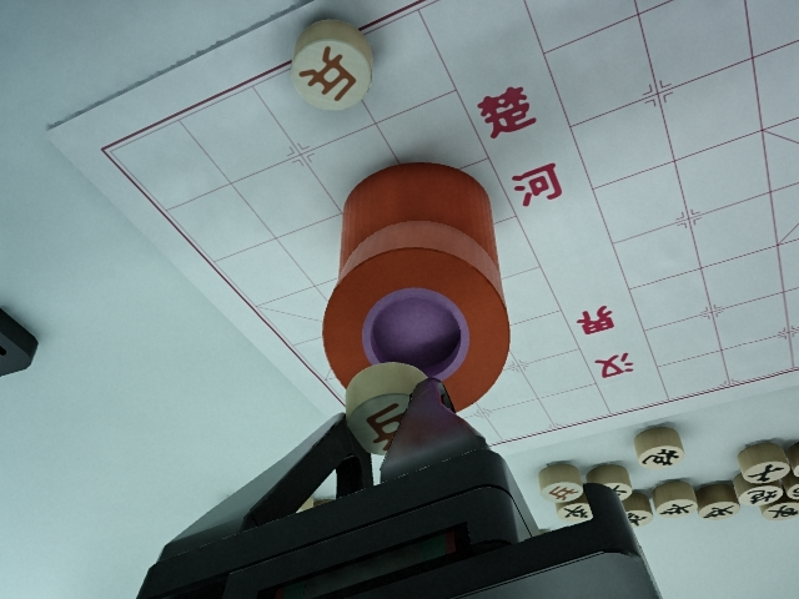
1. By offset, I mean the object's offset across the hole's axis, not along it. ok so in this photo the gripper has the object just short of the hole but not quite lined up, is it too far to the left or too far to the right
too far to the left
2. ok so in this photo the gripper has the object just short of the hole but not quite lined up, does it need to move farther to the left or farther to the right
farther to the right
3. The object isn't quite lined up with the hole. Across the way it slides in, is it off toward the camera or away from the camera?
away
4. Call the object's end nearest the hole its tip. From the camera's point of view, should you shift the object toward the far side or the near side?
The near side
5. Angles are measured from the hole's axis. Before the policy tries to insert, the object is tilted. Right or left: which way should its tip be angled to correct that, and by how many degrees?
Right, 11 degrees
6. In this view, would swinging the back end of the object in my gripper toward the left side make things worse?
No
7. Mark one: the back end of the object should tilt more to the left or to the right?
left
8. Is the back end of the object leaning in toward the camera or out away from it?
away
